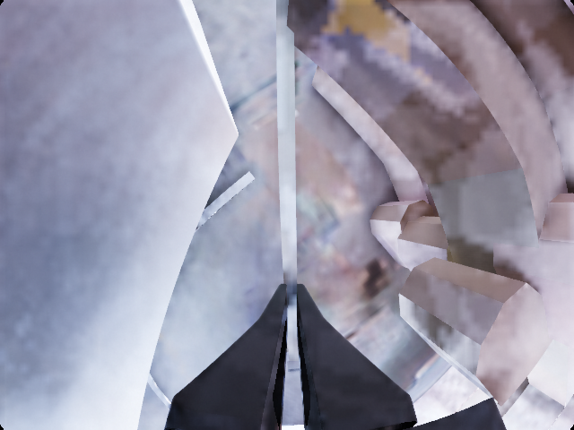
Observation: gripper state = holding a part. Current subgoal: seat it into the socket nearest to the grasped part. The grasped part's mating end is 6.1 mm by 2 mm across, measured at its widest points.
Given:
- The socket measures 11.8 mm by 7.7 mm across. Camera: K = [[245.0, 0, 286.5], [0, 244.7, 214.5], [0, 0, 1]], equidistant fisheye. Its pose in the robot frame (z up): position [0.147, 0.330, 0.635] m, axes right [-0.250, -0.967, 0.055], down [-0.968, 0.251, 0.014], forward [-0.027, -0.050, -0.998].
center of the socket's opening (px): (297, 365)
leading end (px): (294, 359)
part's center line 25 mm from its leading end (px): (293, 335)
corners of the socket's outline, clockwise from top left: (286, 361), (306, 359), (308, 370), (287, 371)
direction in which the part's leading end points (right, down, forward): [0.03, 0.92, 0.39]
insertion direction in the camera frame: [0.02, 0.90, 0.43]
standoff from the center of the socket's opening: 0.3 mm
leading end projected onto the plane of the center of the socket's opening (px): (294, 359)
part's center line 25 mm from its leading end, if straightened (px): (294, 336)
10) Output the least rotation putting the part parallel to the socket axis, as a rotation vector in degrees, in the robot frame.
[0, -3, 0]
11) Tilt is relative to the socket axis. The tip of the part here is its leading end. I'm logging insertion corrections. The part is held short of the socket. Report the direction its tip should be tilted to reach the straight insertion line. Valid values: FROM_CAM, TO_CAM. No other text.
FROM_CAM
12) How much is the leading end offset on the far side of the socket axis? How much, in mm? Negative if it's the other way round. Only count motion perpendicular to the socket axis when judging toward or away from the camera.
4.3
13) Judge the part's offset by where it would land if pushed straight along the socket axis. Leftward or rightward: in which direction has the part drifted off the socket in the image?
Leftward
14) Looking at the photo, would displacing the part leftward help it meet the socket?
No
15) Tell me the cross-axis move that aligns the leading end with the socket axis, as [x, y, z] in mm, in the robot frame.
[-2.1, -1.1, 4.1]
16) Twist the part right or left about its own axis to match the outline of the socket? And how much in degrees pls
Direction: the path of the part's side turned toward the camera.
Hard to tell from this view: probably between 6 deg left and 22 deg right. A closer look or another angle would help.
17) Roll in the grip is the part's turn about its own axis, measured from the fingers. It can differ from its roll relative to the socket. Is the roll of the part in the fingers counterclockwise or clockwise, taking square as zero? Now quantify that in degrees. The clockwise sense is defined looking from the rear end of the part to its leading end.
Unclear from this view: somewhere between 22 deg clockwise and 6 deg counterclockwise. A closer look or another angle would help.
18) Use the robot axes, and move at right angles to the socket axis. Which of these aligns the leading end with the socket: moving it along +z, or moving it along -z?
+z
